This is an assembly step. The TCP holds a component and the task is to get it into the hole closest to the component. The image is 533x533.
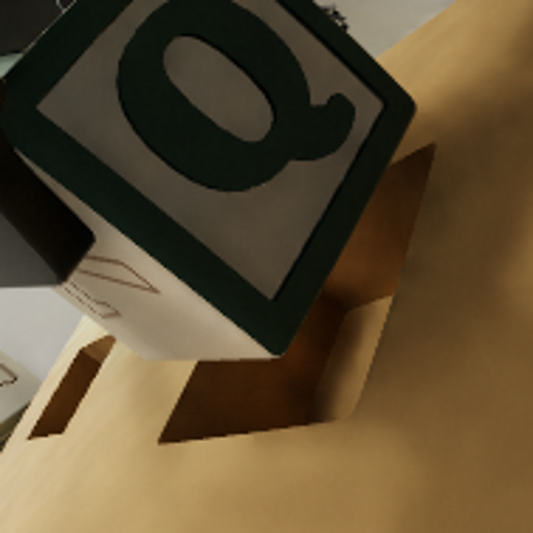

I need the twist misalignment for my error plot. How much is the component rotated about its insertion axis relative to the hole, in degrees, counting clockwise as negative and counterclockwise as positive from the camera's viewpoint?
-11°
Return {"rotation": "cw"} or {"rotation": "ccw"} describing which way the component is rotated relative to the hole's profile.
{"rotation": "cw"}
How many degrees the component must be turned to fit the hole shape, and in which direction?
11° counterclockwise
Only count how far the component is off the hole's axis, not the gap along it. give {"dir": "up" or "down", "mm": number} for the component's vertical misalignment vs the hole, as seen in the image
{"dir": "up", "mm": 3.4}
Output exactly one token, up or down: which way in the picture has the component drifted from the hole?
up
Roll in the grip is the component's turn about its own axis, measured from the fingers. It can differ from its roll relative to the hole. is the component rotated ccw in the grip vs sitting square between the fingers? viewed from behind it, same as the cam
no
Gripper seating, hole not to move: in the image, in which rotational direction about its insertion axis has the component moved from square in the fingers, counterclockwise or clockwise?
Clockwise
